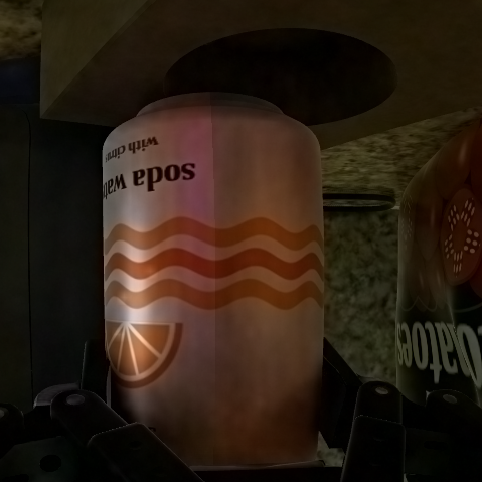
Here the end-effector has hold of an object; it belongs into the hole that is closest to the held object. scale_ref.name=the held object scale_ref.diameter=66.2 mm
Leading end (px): [210, 117]
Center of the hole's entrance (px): [281, 87]
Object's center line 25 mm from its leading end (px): [212, 195]
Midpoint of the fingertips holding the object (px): [206, 356]
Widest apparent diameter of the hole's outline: 235 px
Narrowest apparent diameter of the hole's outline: 99 px
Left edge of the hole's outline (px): [164, 94]
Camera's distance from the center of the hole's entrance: 15.5 cm
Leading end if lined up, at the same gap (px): [282, 97]
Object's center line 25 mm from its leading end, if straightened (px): [214, 194]
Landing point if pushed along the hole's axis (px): [209, 109]
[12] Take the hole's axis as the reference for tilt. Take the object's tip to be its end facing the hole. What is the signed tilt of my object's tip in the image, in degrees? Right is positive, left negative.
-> 1.6°
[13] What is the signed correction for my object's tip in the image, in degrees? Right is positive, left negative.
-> -1.6°
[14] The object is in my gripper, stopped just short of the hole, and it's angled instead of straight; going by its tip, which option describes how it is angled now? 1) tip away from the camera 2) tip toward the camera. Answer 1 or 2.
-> 2
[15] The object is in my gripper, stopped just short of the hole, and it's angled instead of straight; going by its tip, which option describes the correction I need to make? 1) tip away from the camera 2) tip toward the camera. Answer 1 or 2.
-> 1
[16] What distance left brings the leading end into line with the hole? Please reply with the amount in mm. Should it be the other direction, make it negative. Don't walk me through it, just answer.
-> -21.9
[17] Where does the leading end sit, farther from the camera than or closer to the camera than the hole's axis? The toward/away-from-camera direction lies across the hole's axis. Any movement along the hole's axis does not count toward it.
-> Farther
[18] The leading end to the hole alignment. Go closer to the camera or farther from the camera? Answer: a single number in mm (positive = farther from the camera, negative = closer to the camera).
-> -13.6
